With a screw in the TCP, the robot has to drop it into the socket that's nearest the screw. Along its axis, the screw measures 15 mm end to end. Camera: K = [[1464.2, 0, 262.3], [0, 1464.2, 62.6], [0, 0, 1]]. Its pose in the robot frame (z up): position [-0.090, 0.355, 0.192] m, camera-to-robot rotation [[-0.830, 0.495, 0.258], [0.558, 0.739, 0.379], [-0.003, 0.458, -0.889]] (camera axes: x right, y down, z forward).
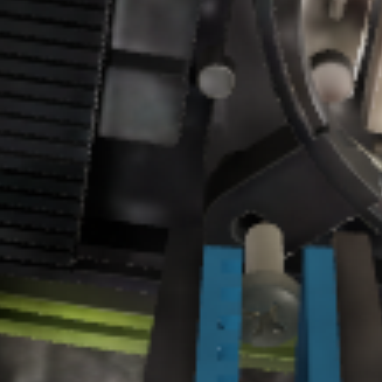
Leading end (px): (264, 235)
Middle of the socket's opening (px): (250, 229)
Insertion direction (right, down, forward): [0.00, -0.46, 0.89]
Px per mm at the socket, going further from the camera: 7.0
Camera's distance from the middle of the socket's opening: 17.5 cm
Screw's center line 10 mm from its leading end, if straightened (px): (264, 289)
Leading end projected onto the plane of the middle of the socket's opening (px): (264, 187)
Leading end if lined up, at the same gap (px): (249, 278)
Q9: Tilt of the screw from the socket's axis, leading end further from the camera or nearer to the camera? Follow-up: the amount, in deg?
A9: 0 degrees
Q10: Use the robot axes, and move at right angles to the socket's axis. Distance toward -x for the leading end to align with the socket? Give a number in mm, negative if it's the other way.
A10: -4.6
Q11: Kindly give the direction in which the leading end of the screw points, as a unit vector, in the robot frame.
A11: [0.01, -0.01, -1.00]
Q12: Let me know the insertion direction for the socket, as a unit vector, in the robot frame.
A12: [0.00, 0.00, -1.00]
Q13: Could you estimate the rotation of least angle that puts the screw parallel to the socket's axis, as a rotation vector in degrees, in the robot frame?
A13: [0, 0, 0]
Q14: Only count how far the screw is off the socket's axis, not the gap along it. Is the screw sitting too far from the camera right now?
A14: No
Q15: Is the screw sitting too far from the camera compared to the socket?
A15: No
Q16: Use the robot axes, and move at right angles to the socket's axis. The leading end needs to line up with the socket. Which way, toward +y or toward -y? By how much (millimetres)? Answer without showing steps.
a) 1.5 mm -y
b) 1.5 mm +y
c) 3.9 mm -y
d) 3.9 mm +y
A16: d
